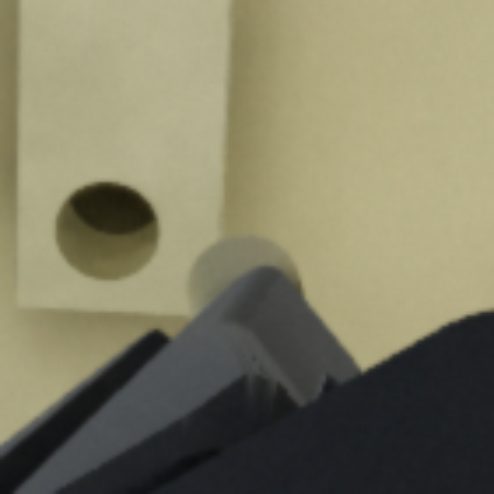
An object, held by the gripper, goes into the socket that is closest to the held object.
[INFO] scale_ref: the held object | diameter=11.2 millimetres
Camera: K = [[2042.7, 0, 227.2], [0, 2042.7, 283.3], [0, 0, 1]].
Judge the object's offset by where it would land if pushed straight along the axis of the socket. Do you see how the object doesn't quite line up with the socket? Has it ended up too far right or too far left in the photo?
It's ended up too far right.

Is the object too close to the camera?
Yes.
